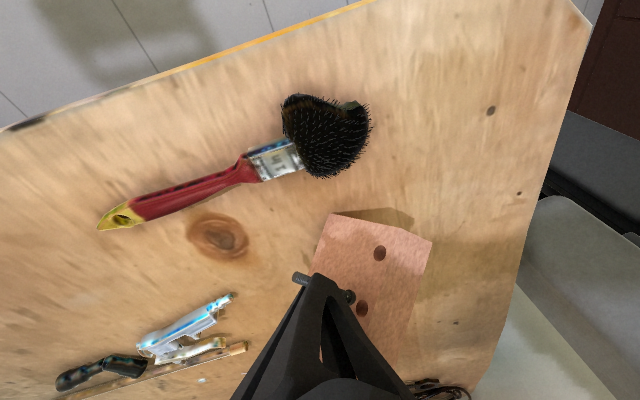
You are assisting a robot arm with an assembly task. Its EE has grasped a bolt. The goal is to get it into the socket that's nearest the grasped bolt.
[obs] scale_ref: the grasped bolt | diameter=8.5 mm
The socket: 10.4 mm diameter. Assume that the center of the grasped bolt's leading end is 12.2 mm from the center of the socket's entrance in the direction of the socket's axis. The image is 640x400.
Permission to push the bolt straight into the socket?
No. Swing the bolt's tail end 6 degrees down in the image, pivoting on its leading end. Move the bolt 4 mm down in the image and 4 mm away from the camera. Then slide it straight in.

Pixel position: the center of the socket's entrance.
(361, 308)

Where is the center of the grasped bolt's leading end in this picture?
(352, 298)

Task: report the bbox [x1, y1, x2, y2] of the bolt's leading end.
[347, 291, 357, 306]

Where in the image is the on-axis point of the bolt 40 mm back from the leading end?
(296, 277)

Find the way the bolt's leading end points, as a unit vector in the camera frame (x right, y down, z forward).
[0.78, 0.44, 0.45]

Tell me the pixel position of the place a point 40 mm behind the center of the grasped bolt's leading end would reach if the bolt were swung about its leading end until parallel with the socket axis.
(294, 285)

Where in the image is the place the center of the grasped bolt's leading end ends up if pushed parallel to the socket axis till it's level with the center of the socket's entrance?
(367, 302)
